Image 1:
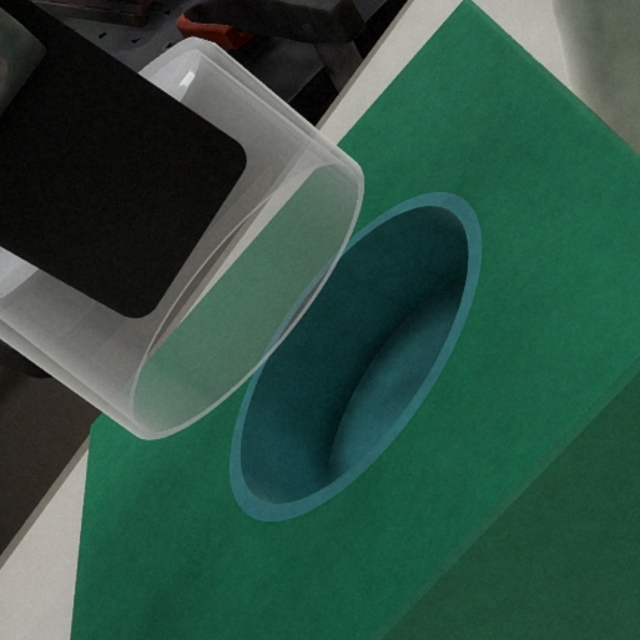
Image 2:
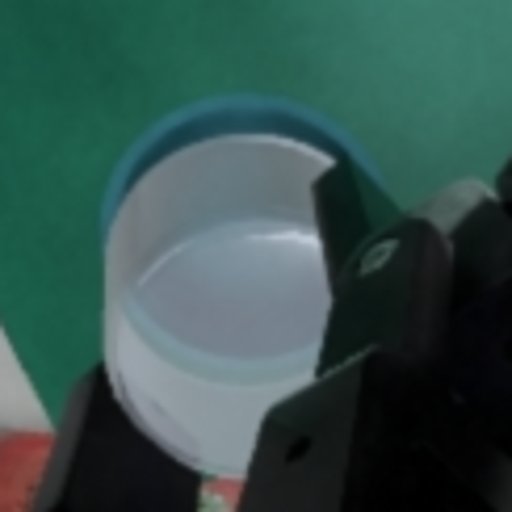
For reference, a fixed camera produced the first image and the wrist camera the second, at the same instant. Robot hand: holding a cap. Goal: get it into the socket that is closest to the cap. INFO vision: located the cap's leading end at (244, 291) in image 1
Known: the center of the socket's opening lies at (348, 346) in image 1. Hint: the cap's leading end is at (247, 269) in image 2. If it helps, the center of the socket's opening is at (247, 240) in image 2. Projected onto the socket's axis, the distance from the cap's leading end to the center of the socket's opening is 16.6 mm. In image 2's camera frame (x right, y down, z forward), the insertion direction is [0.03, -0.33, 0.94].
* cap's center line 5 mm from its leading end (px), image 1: (215, 269)
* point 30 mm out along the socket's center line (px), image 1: (169, 230)
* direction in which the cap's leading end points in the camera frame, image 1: [0.66, 0.61, 0.45]
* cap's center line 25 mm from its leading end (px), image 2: (259, 353)
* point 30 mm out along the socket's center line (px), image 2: (246, 320)
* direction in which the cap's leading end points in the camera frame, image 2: [-0.04, -0.38, 0.93]
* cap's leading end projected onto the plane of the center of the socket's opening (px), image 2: (247, 229)
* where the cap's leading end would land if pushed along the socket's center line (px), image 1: (339, 352)
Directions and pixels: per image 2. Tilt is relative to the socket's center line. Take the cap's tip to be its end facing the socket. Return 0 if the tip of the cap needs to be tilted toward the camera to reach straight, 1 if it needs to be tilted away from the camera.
1
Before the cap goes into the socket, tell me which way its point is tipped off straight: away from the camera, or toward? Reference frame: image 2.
Toward
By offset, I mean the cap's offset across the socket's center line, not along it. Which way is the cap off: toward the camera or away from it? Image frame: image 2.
Toward the camera, 2.0 mm.
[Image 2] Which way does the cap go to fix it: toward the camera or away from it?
Away from the camera, 2.0 mm.
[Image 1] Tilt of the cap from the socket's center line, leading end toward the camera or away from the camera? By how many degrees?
toward, 1°
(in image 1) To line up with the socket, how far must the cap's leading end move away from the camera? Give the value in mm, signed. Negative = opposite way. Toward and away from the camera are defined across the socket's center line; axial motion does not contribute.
-1.4
